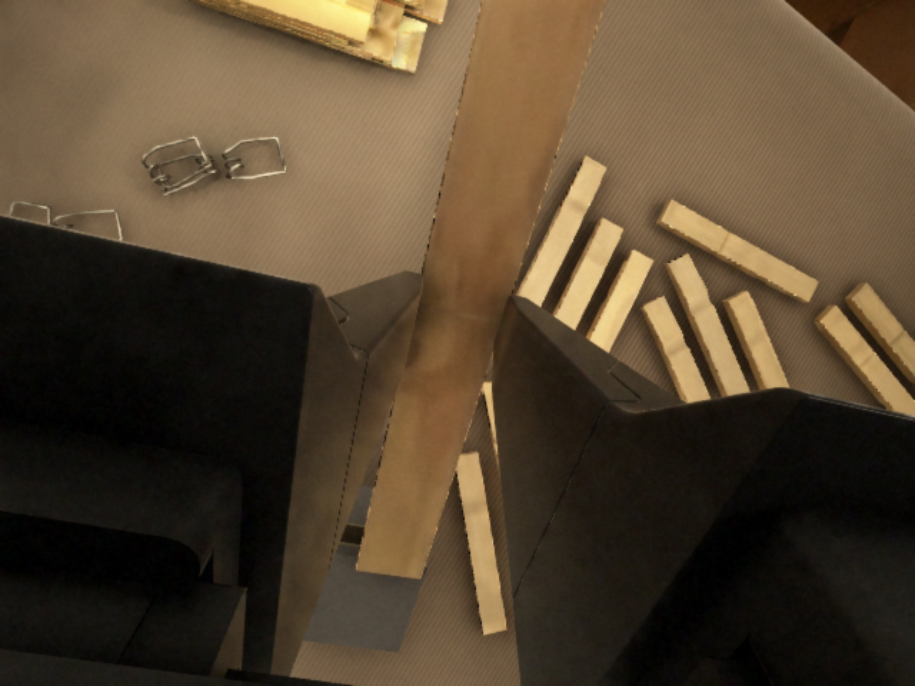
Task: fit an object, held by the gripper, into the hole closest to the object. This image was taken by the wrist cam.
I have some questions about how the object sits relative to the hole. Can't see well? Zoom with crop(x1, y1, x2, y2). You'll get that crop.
crop(220, 316, 590, 686)
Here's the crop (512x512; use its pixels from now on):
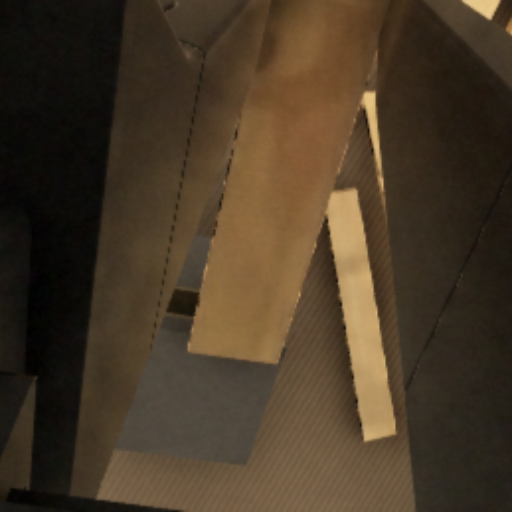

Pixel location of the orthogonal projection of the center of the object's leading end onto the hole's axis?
(203, 295)

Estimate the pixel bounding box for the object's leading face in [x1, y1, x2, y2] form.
[187, 341, 278, 364]

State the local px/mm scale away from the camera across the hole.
3.7

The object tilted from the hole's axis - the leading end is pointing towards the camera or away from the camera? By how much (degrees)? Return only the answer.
towards, 1°

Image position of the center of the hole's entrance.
(200, 305)

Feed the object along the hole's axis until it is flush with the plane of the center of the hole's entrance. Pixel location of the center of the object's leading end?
(230, 362)

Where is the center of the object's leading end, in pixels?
(233, 353)

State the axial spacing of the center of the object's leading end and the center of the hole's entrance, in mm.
3.1 mm

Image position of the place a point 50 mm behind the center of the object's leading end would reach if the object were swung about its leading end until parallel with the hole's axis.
(285, 173)

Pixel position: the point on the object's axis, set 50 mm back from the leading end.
(282, 170)

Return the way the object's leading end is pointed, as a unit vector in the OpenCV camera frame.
[-0.24, 0.85, 0.46]

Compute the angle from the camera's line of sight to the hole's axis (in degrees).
39°

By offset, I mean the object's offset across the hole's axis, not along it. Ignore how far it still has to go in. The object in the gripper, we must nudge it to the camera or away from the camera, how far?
Away from the camera, 12.2 mm.

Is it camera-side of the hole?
Yes.
